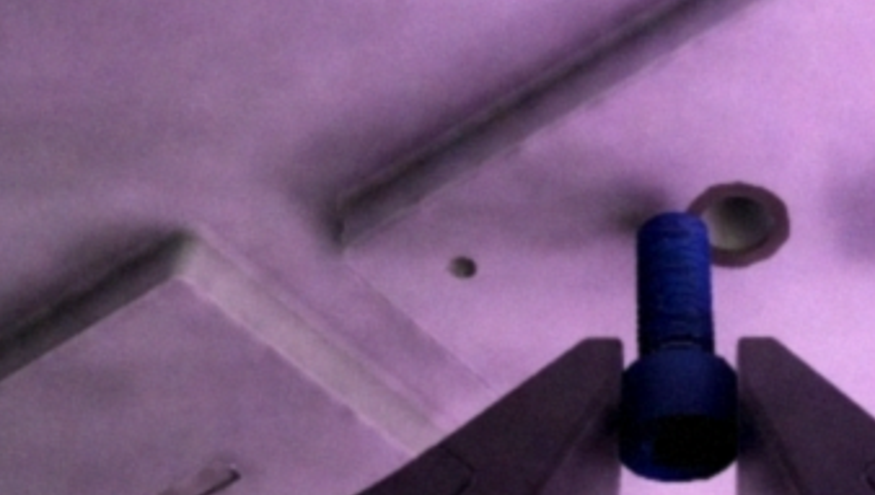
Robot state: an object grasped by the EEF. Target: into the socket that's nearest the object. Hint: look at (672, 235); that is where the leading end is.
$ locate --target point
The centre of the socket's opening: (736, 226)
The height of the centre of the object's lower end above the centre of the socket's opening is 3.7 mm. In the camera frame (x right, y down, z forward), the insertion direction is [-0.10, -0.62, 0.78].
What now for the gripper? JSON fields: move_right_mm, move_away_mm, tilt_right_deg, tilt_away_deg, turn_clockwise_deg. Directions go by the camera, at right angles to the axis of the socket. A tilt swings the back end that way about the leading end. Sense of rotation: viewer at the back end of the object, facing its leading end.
{"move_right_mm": 7.3, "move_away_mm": 2.8, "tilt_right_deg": 1, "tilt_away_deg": -8, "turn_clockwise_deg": 0}
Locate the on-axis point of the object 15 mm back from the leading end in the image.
(676, 344)
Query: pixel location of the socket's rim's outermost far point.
(738, 254)
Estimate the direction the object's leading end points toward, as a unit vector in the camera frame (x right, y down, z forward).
[-0.08, -0.72, 0.69]
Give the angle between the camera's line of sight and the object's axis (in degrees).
49.6
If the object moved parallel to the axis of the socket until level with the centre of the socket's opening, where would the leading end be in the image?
(671, 213)
